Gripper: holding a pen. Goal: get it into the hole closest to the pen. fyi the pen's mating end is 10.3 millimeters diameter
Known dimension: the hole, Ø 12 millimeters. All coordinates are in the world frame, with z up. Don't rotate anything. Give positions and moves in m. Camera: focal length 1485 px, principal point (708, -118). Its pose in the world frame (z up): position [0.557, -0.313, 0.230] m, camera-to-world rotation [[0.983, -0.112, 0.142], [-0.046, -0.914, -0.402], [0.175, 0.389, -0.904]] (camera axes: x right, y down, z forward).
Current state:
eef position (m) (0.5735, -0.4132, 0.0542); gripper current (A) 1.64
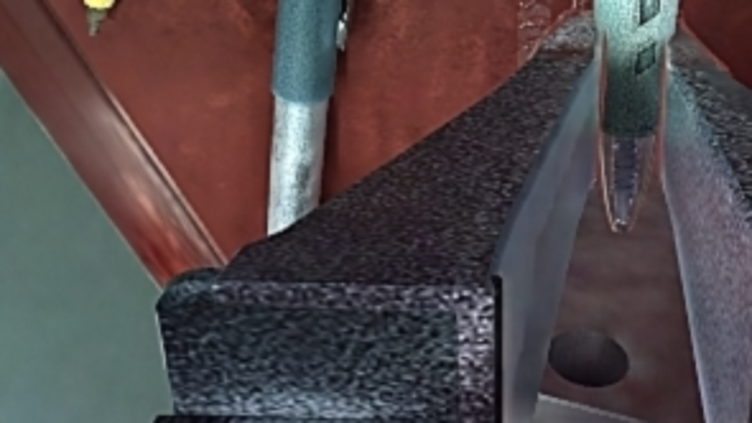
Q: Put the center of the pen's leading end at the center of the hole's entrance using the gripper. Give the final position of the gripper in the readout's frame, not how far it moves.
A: (0.5671, -0.4327, 0.0567)
